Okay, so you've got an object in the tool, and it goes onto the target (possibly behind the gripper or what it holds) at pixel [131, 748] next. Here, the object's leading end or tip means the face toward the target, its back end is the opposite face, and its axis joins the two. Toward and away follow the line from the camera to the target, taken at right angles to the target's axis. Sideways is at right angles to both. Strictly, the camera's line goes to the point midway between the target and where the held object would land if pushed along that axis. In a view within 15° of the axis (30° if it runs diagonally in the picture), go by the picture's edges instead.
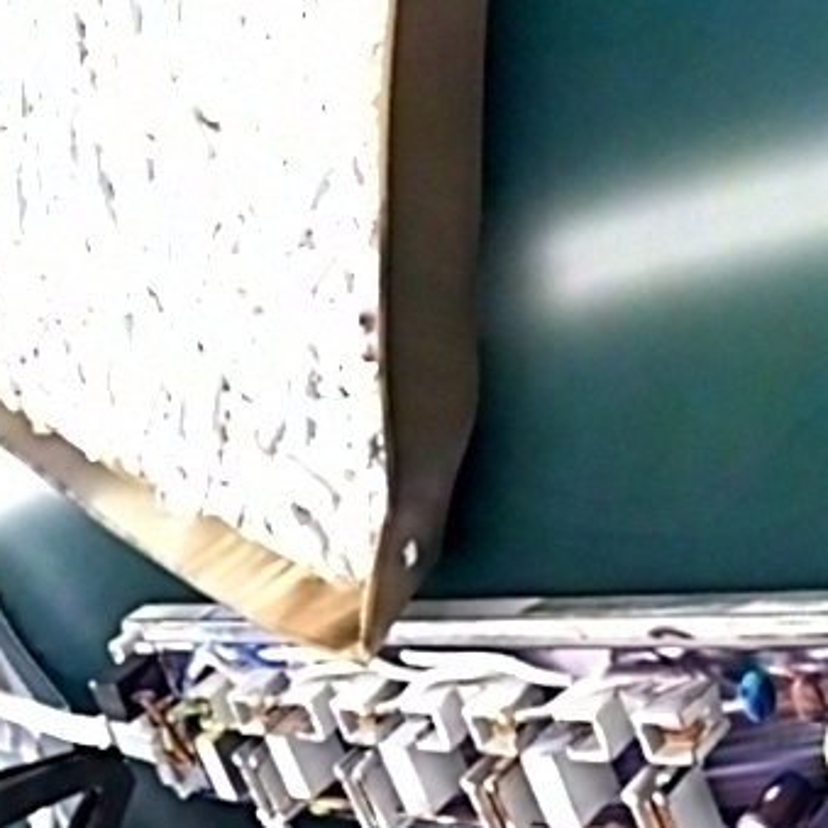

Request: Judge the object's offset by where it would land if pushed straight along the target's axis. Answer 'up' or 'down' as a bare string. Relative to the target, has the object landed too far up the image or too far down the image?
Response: up
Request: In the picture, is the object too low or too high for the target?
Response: It's too high in the picture.
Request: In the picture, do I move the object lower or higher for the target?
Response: Move it lower in the picture.
